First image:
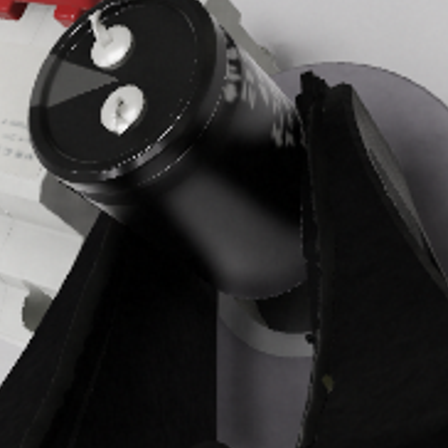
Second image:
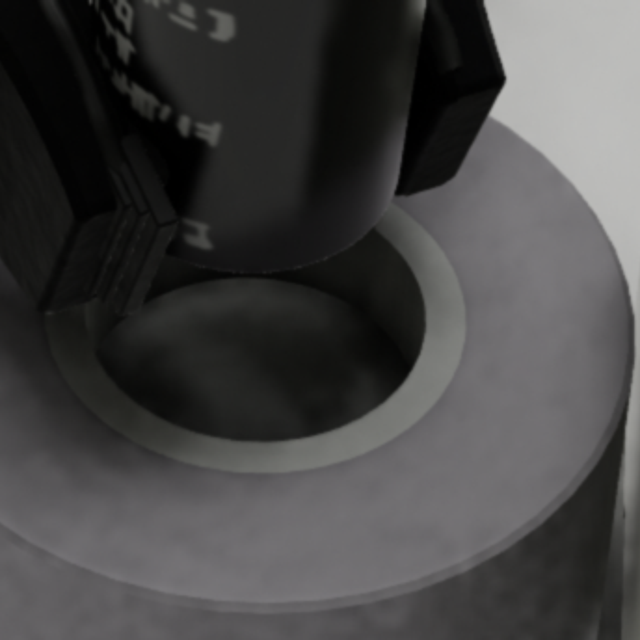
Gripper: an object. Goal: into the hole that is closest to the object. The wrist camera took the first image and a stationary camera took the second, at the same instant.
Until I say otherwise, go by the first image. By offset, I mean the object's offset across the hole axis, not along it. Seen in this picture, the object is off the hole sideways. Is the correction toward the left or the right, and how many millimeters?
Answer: Toward the left, 2 mm

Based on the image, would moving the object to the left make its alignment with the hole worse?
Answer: No

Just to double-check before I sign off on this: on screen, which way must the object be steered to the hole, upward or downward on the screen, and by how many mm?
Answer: Upward, 2 mm

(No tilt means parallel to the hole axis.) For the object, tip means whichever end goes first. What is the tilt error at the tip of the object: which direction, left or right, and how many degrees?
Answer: Right, 2°

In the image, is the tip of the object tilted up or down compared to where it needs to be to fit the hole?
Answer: down

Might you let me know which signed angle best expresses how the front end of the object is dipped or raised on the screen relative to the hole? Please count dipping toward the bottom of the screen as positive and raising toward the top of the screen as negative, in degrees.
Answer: +2°

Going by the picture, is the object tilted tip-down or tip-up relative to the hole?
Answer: tip-down
